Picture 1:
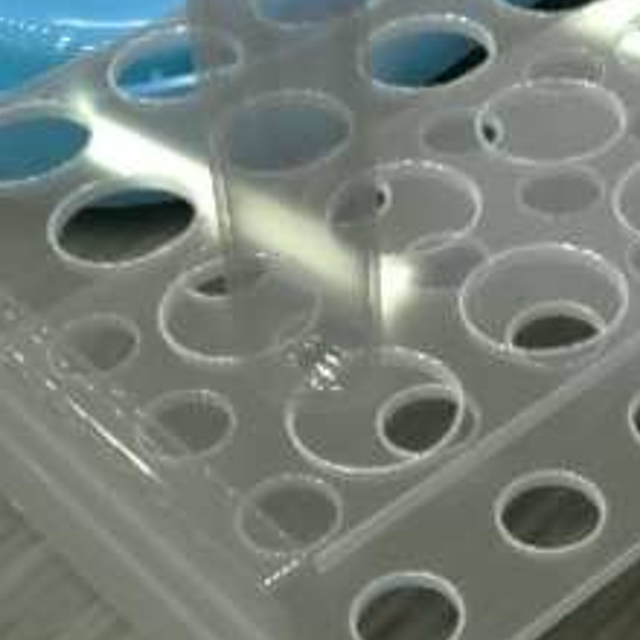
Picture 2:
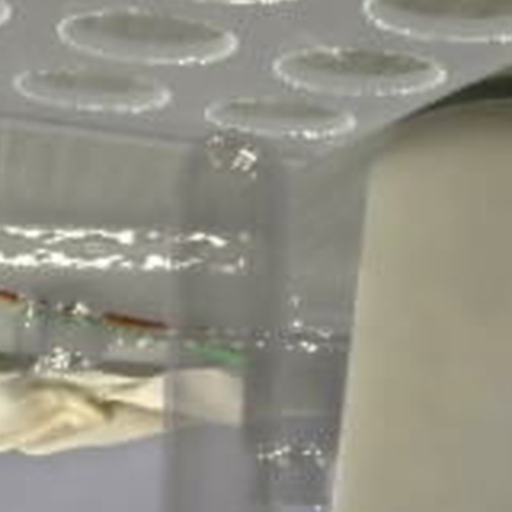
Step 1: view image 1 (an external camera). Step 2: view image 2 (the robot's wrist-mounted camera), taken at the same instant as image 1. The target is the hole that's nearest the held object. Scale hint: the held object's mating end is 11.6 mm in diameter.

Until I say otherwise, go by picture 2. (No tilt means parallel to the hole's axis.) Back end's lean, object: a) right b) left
a
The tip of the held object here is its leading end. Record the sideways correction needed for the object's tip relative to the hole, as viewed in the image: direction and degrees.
Right, 2°
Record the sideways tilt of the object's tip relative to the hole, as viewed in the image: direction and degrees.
Left, 2°
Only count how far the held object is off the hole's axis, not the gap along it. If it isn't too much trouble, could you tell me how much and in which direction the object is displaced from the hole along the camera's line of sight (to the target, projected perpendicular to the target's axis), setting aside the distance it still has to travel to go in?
2.0 mm away from the camera
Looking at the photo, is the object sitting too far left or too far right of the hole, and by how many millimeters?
Too far left, 4.4 mm
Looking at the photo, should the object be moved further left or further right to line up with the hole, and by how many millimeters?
Further right, 4.4 mm
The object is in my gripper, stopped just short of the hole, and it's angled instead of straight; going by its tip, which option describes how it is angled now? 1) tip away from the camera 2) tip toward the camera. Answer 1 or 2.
1
